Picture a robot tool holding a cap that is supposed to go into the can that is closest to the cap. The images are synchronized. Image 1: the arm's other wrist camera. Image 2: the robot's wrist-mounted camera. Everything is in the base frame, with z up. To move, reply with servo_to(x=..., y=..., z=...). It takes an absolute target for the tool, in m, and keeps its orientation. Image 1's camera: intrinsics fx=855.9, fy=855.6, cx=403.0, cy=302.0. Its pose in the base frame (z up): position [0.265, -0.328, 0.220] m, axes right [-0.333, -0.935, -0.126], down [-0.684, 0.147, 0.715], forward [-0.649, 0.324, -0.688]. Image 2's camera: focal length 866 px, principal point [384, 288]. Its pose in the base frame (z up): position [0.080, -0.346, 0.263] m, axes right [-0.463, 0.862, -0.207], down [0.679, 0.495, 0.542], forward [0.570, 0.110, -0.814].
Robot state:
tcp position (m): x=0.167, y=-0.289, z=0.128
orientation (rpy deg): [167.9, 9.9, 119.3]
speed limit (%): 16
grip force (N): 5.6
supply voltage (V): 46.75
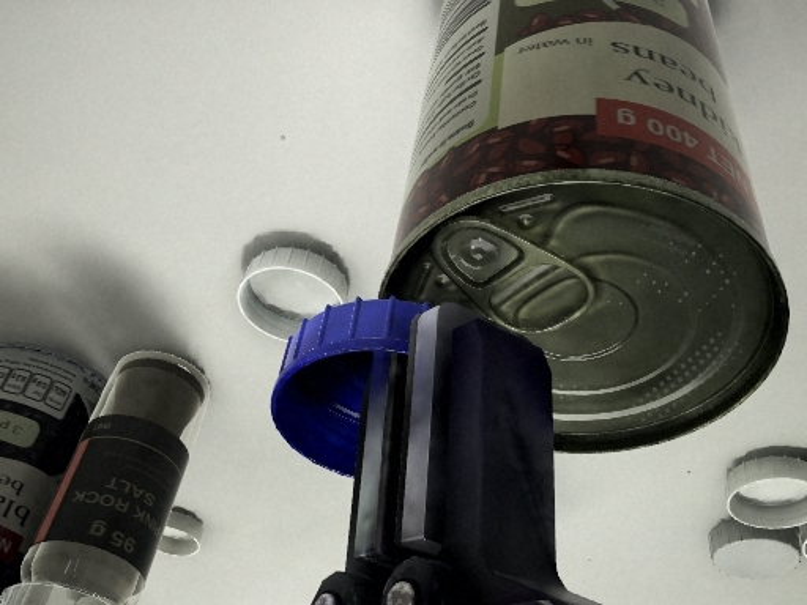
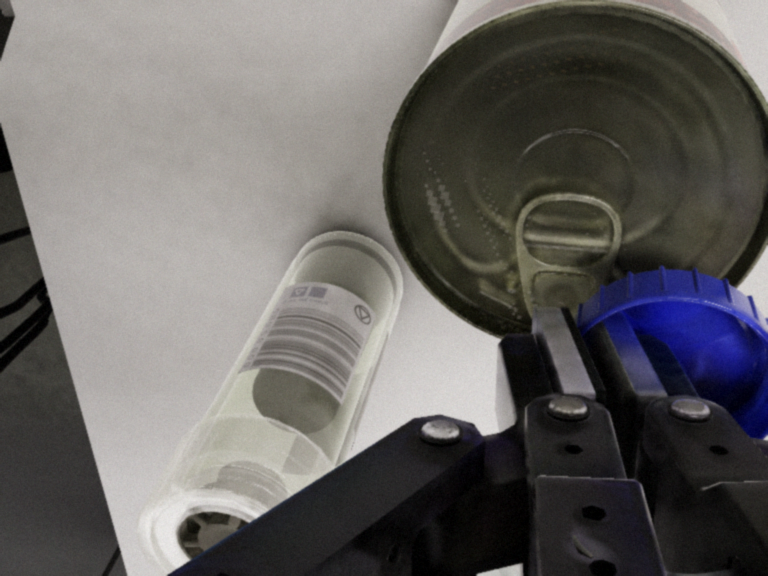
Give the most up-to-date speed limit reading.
16%
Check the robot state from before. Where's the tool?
x=0.167, y=-0.289, z=0.128
